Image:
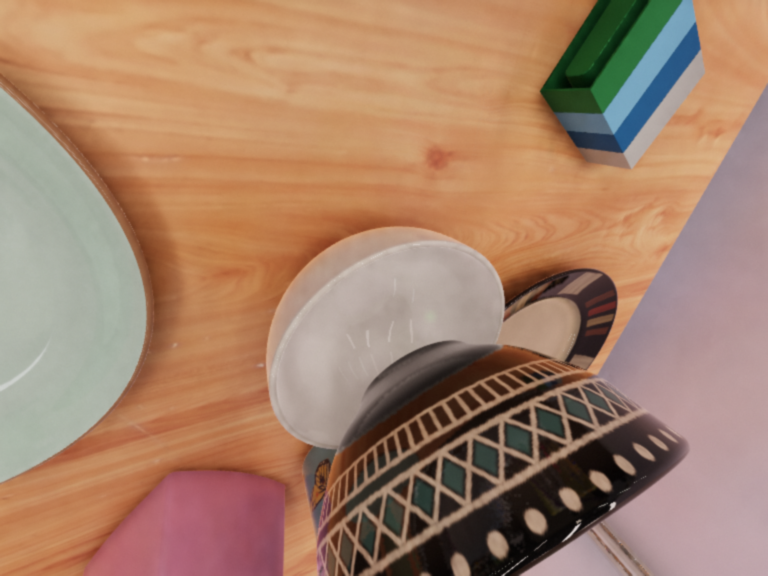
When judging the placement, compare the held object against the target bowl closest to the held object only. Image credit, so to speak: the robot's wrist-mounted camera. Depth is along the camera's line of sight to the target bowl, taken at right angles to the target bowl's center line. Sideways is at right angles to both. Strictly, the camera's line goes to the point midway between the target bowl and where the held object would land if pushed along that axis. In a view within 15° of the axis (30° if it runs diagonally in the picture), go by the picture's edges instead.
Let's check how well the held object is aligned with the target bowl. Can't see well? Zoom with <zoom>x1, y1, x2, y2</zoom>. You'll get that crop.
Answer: <zoom>140, 126, 590, 576</zoom>
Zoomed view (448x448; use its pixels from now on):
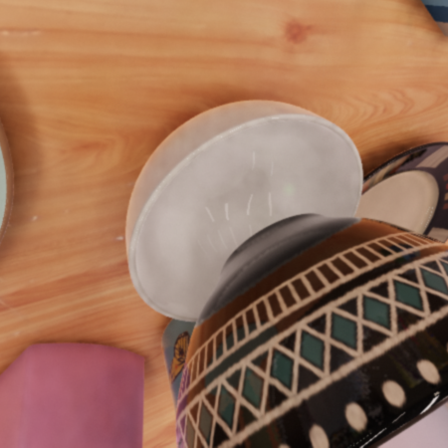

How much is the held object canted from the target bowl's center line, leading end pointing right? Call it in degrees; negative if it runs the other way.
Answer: 6

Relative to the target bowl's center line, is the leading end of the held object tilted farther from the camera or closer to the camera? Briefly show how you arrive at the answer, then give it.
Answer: If it were straight, the held object would be seen about 57° from end-on
It's seen about 67° from end-on
Its tail end leans 67 - 57 = 10° farther from the camera, so its leading end points closer to the camera
Answer: closer

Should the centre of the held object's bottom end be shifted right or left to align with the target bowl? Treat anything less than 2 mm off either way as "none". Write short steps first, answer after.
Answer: Leading end at [277, 254], target bowl at [263, 234]
Gap along the axis ≈ 13.5 mm
Pushed straight in, it lands at [262, 233]
Its miss has a component of 0.3 px left
Scale that way ≈ 2.16 px/mm
Offset = 0.3 / 2.16 = 0.1 mm
Answer: none
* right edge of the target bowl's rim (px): [358, 164]
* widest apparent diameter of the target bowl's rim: 252 px
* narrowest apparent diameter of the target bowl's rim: 160 px
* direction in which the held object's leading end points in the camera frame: [-0.39, -0.64, 0.66]
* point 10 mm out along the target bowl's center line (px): [274, 249]
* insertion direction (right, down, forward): [-0.42, -0.48, 0.77]
